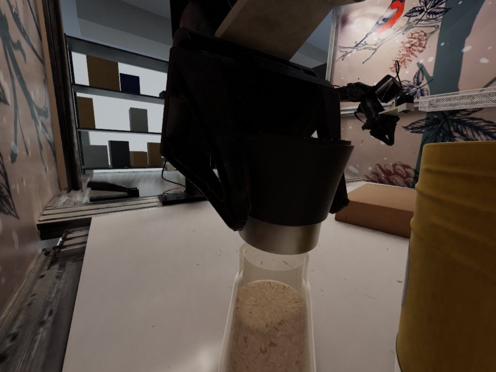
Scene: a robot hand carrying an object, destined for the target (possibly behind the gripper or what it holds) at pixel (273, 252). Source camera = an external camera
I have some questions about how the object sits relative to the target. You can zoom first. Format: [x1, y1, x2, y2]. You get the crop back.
[160, 70, 370, 280]
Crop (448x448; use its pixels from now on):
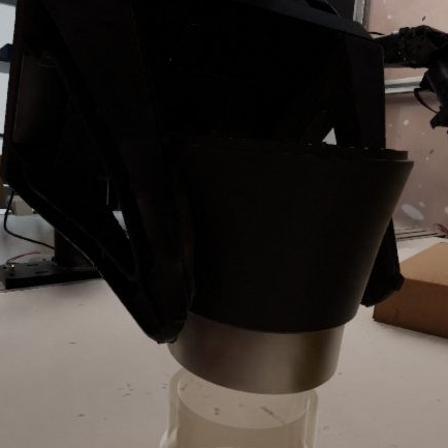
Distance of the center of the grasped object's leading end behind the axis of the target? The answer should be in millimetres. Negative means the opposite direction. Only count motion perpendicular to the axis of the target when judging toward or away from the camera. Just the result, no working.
+7
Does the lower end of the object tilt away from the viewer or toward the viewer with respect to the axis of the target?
away
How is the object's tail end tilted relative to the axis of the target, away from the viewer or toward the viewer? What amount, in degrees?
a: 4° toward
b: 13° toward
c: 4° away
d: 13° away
a
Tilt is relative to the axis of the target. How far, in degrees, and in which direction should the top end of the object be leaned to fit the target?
3° to the left
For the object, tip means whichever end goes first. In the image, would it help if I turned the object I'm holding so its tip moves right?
Yes
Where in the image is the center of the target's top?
[242, 389]
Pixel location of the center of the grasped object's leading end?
[249, 345]
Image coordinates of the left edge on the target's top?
[169, 381]
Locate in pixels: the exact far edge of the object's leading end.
[251, 312]
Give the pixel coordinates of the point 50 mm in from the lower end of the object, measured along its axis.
[272, 164]
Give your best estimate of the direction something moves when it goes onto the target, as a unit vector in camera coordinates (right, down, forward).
[-0.03, 0.98, 0.19]
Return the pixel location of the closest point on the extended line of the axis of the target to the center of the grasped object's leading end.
[244, 355]
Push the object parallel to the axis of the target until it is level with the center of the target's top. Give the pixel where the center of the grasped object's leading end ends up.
[247, 378]
